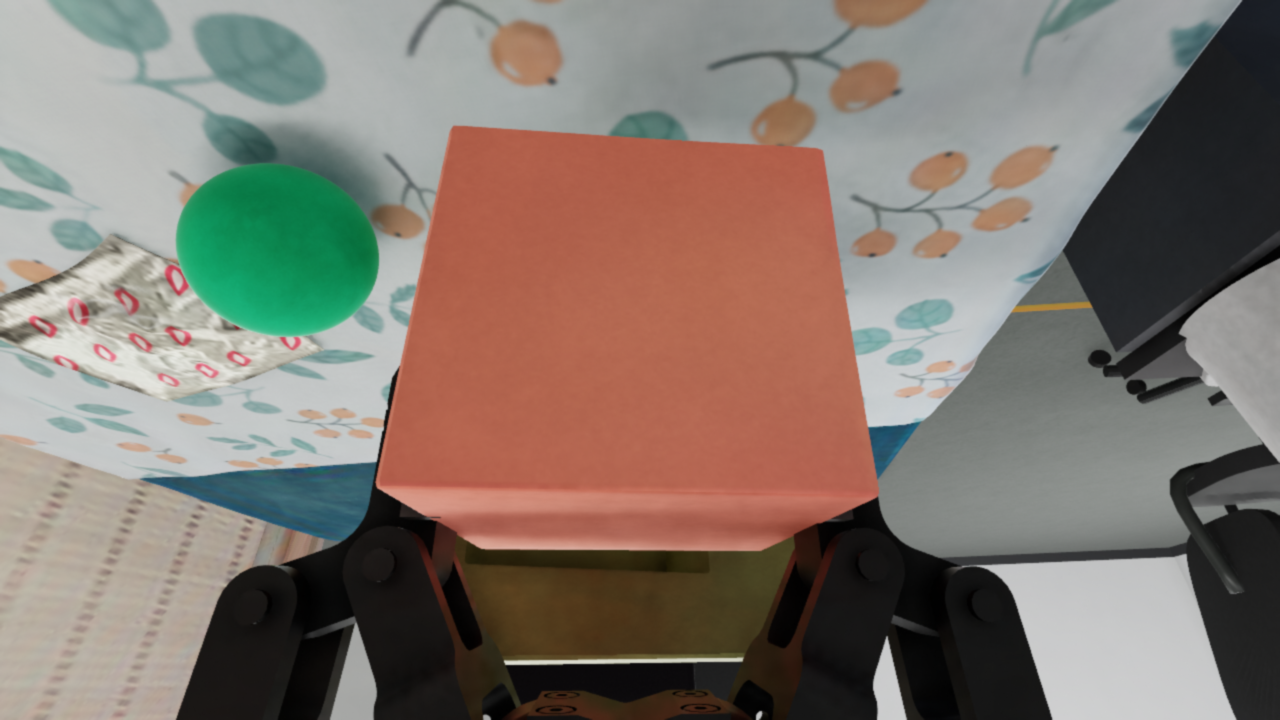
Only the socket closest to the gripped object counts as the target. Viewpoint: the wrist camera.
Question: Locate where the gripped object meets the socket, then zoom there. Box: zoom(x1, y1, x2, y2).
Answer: zoom(250, 50, 920, 720)
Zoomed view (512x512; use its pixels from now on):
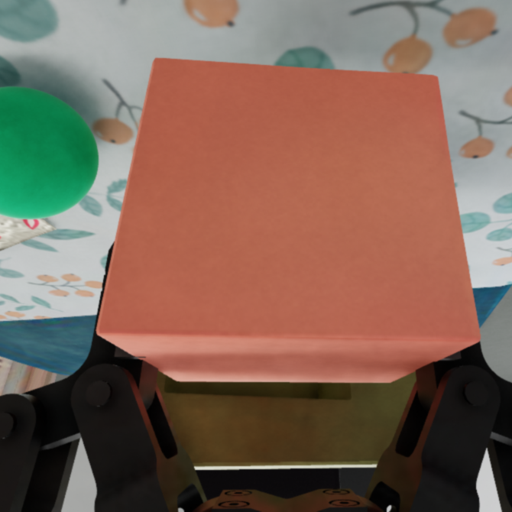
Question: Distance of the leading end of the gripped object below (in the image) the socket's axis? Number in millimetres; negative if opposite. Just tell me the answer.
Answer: -0.1
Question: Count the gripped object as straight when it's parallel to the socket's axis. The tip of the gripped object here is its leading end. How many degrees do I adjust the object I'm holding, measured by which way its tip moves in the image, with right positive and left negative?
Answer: -16°
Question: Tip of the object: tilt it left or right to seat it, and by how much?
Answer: Left by 16°
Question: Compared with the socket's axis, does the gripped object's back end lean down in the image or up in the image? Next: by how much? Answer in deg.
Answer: 5° down
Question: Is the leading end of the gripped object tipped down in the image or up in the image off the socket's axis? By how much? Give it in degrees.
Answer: 5° up
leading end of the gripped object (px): [286, 284]
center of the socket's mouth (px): [266, 309]
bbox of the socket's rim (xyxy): [163, 224, 351, 400]
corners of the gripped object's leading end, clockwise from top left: [196, 199], [375, 205], [391, 383], [175, 381]
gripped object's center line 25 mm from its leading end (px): [290, 257]
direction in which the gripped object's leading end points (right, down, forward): [-0.08, 0.43, 0.90]
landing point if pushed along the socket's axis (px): [265, 309]
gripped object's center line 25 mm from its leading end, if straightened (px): [312, 253]
